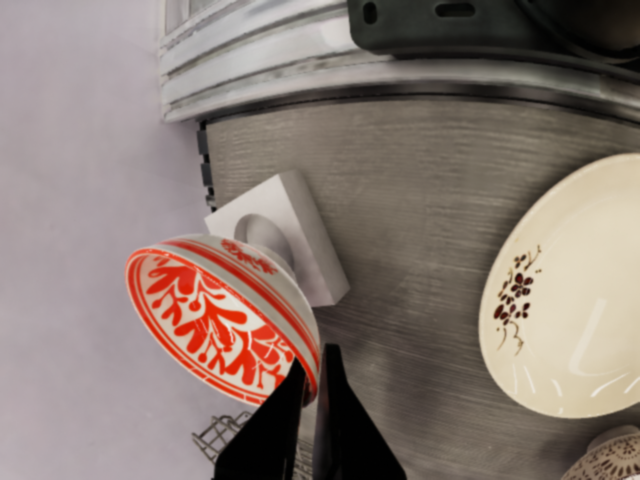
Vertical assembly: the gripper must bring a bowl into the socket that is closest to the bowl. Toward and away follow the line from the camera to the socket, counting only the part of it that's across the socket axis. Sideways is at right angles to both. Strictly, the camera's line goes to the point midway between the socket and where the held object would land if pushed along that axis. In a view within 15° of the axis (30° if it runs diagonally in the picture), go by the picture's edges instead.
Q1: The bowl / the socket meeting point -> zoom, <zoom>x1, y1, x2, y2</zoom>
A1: <zoom>130, 190, 390, 450</zoom>
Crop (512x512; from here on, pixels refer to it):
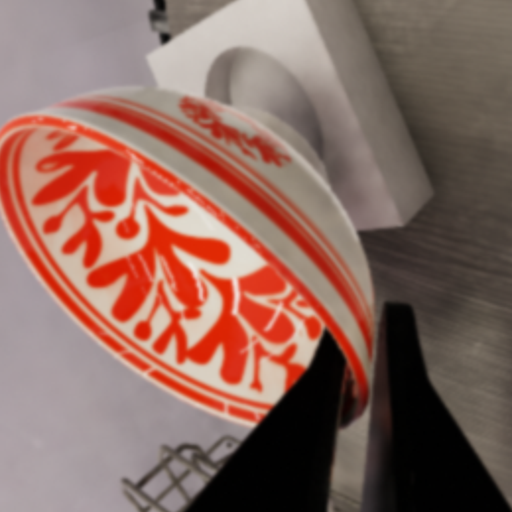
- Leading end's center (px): (261, 169)
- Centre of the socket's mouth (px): (259, 123)
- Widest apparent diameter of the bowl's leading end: 154 px
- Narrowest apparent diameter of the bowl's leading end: 98 px
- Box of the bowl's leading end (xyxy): [197, 103, 331, 226]
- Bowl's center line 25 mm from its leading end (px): (220, 221)
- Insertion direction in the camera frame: [0.53, -0.35, 0.77]
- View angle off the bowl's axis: 51 degrees
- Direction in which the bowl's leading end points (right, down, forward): [0.34, -0.51, 0.79]
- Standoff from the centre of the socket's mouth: 11.3 mm
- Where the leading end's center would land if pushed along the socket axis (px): (284, 154)
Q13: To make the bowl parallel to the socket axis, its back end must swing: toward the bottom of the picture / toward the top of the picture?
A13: Up
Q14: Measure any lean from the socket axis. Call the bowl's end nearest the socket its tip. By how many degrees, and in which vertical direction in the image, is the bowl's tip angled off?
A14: 14° up
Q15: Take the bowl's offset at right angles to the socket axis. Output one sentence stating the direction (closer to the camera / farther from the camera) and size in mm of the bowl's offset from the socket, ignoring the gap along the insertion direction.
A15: The bowl is 2.9 mm closer to the camera.
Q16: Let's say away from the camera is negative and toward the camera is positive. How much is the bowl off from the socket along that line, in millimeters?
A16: +2.9 mm
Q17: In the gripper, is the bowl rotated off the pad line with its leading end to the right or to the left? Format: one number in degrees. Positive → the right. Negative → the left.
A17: +18
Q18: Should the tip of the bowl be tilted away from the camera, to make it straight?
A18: No
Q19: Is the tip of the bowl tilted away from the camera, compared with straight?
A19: Yes
